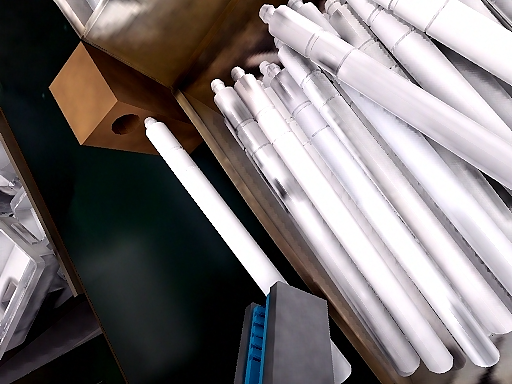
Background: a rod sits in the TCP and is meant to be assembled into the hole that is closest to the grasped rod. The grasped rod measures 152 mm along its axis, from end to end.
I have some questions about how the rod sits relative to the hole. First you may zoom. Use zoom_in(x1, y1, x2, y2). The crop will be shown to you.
zoom_in(100, 80, 220, 200)
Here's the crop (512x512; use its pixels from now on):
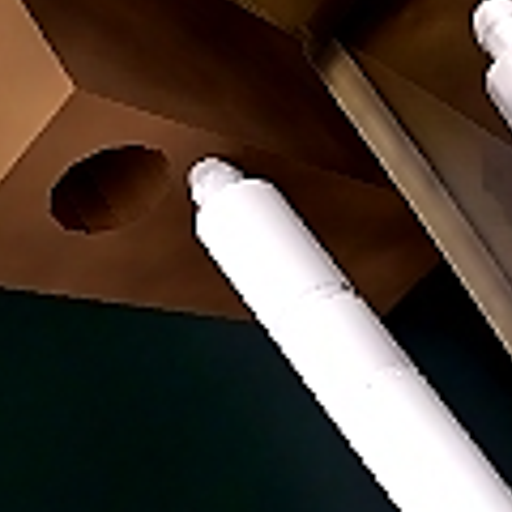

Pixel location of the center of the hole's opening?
(113, 190)

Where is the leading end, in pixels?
(208, 174)

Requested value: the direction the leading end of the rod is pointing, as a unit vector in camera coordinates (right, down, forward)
[-0.61, -0.72, 0.34]

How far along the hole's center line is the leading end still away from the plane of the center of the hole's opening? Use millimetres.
1.8 mm

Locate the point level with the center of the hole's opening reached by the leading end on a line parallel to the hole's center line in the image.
(202, 164)

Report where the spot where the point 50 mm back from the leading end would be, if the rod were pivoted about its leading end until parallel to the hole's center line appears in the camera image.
(404, 482)

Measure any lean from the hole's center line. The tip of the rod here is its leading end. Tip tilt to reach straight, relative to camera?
9° toward the camera.

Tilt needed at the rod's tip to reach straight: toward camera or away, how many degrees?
Toward, 9°

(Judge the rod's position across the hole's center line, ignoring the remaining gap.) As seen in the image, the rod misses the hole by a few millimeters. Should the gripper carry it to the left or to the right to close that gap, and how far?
To the left, 11.1 mm

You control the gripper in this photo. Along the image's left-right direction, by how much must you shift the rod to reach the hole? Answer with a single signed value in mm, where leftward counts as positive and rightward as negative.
+11.1 mm

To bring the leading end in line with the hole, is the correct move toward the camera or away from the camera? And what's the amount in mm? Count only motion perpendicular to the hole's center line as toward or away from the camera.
Toward, 3.5 mm

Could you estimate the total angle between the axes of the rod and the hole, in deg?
9°
